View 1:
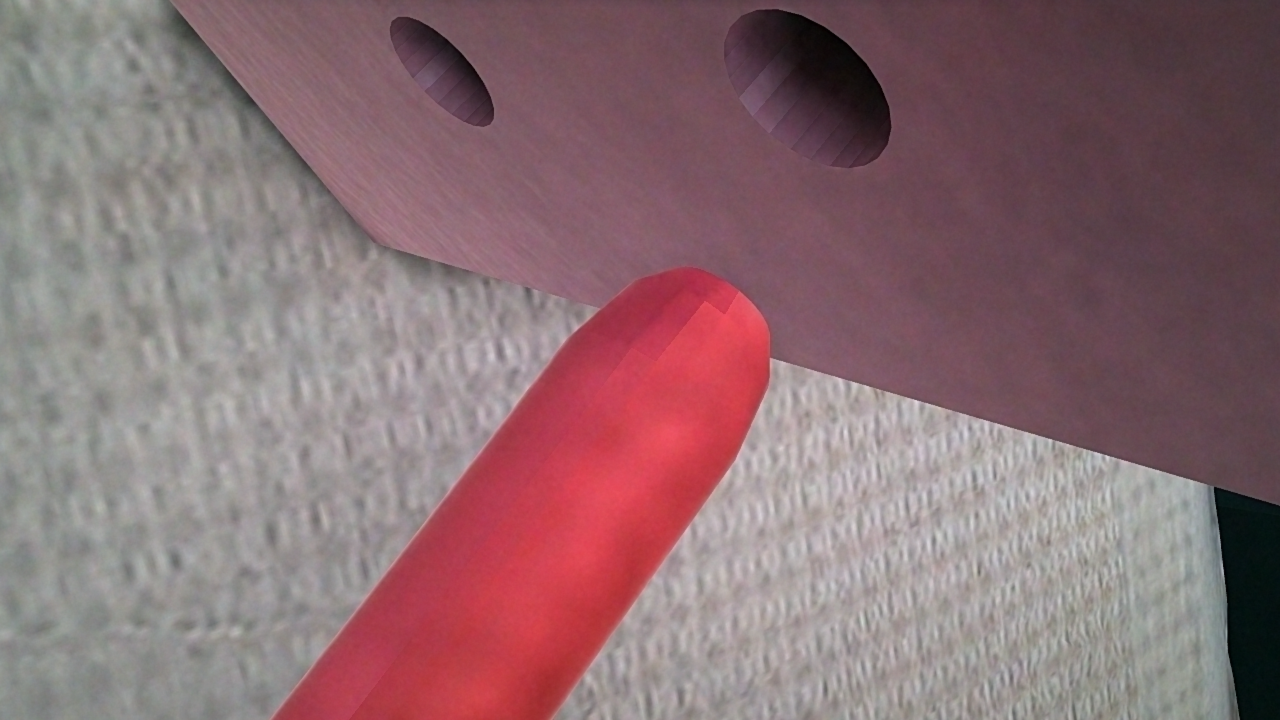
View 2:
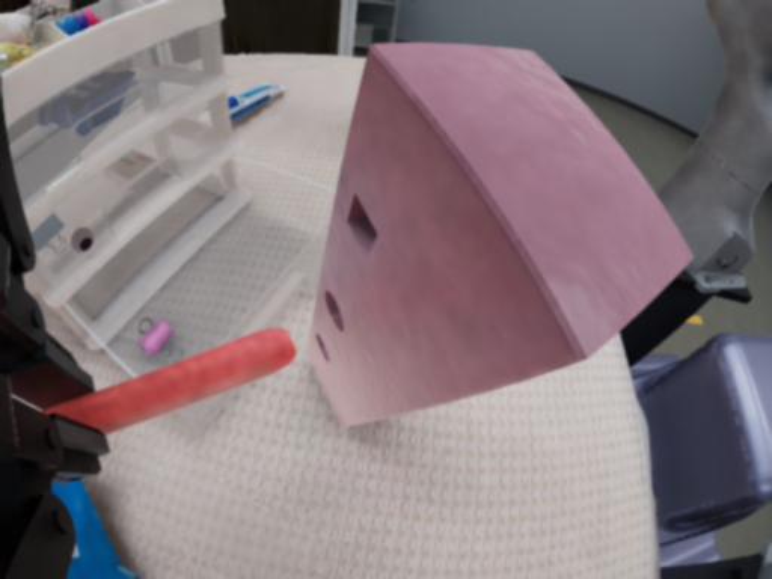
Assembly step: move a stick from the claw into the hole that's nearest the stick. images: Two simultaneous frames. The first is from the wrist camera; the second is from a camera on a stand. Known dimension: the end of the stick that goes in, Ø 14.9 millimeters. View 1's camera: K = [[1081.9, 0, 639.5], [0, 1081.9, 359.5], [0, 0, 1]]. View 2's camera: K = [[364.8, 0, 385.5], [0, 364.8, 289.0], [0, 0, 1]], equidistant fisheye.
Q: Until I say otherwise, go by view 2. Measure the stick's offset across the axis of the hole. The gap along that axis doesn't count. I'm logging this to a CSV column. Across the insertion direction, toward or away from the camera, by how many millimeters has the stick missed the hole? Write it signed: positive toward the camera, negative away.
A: 3.5
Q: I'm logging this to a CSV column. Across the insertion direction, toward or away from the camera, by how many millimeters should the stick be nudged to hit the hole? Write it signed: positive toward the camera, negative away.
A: -3.5
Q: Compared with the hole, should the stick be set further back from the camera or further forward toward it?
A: Further back
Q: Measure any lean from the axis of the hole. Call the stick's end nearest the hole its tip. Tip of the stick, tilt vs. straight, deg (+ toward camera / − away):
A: -2°
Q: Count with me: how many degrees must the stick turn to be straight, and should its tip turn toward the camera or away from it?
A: 2 degrees, toward the camera.
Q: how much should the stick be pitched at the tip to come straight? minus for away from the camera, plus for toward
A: +2°
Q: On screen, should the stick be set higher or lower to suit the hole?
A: higher
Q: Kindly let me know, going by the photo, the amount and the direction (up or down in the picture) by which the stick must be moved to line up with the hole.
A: Up, 4.7 mm
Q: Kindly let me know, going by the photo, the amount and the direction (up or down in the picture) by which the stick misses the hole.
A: Down, 4.7 mm
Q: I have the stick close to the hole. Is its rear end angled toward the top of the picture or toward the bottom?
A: Top
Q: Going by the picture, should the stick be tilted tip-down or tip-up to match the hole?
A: tip-up
